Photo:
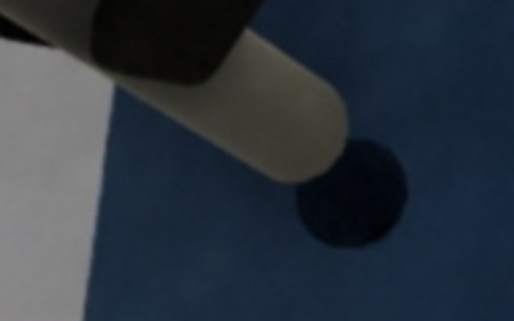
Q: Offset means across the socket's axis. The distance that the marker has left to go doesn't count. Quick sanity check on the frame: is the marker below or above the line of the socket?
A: Below

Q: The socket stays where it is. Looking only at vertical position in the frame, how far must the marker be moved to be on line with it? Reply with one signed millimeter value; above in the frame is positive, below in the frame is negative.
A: +1.4 mm

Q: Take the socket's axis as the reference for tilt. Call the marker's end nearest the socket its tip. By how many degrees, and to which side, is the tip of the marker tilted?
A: 7° to the right

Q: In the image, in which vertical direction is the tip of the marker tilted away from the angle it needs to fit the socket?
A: Up

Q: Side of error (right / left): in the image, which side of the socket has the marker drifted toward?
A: Right
